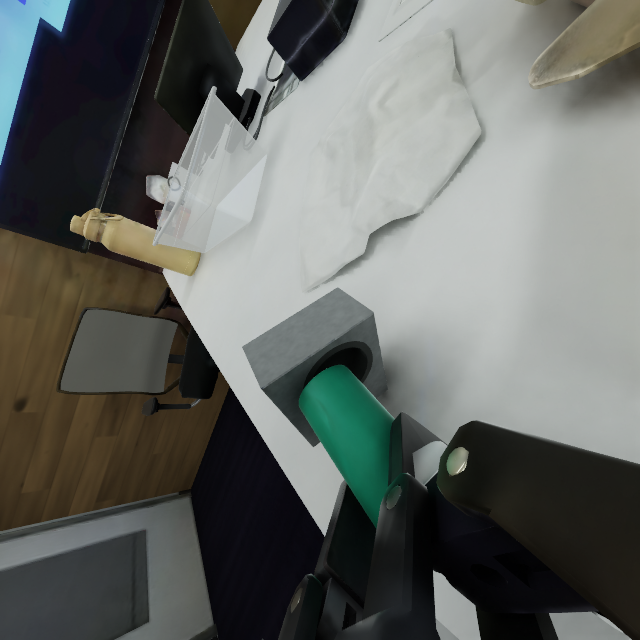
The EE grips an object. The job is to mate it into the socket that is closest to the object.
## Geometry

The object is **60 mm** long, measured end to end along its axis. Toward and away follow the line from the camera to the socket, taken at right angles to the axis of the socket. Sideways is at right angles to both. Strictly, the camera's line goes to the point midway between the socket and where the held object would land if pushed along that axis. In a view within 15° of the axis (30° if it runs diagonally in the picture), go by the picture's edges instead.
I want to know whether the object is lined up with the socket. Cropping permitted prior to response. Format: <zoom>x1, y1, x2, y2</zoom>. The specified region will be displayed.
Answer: <zoom>230, 330, 410, 510</zoom>
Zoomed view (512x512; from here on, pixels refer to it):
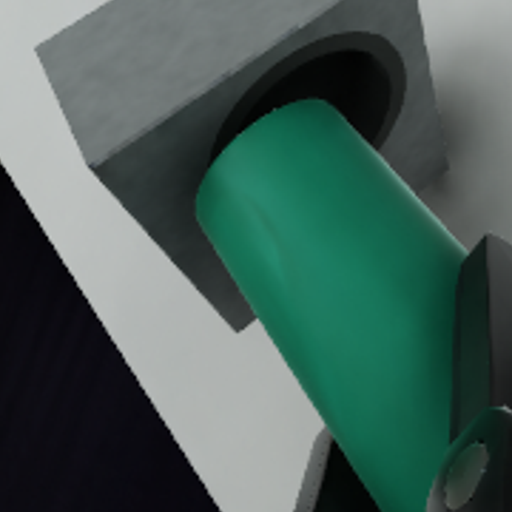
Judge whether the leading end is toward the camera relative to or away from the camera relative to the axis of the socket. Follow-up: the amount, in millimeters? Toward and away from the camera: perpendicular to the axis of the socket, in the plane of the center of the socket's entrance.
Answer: 5.2 mm toward
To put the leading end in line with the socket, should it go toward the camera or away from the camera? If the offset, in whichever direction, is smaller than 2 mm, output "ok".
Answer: away
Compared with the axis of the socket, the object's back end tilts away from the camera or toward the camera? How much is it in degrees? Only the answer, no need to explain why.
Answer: 8 degrees away
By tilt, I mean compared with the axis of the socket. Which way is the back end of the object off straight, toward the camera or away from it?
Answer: Away from the camera, by 8°.
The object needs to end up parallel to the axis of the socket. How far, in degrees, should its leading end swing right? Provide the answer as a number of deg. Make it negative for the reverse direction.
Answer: 1
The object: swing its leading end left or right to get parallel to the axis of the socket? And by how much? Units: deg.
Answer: 1 degree right
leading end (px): [269, 163]
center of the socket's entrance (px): [314, 132]
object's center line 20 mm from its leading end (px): [341, 257]
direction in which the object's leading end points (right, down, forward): [-0.55, -0.55, 0.62]
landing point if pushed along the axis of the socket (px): [262, 154]
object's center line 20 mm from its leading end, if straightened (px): [335, 253]
